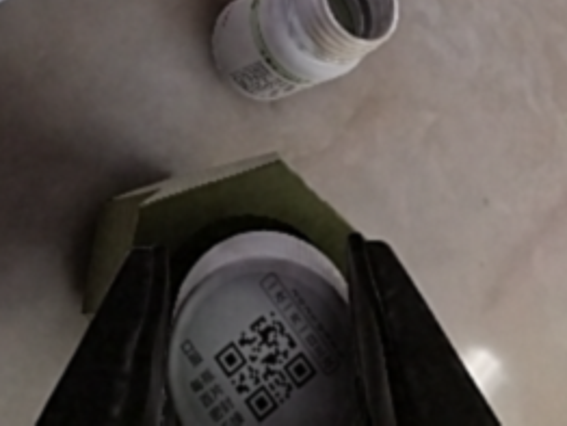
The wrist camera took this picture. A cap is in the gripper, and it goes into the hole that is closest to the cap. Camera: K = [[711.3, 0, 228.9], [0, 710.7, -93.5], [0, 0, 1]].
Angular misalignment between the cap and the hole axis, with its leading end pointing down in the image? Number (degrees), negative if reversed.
-5

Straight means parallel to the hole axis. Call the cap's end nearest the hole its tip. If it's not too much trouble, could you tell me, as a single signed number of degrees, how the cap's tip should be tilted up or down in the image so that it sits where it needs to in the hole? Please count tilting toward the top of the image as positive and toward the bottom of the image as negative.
-5°

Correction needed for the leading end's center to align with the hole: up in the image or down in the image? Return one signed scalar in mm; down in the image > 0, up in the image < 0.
0

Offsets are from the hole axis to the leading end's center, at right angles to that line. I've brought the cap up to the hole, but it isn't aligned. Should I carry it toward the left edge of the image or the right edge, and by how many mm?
The left edge, 2 mm

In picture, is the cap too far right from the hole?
Yes
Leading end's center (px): [265, 330]
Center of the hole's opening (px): [249, 321]
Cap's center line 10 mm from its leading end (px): [265, 360]
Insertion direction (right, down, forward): [0.03, 0.28, 0.96]
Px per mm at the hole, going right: 6.9
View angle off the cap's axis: 19°
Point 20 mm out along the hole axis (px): [248, 367]
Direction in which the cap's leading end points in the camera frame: [0.05, 0.21, 0.98]

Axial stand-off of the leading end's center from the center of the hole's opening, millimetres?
Hard to tell when looking along the axis: probably 0 to 8 mm. A side view would help.
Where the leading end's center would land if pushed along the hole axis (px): [265, 323]
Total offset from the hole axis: 2 mm
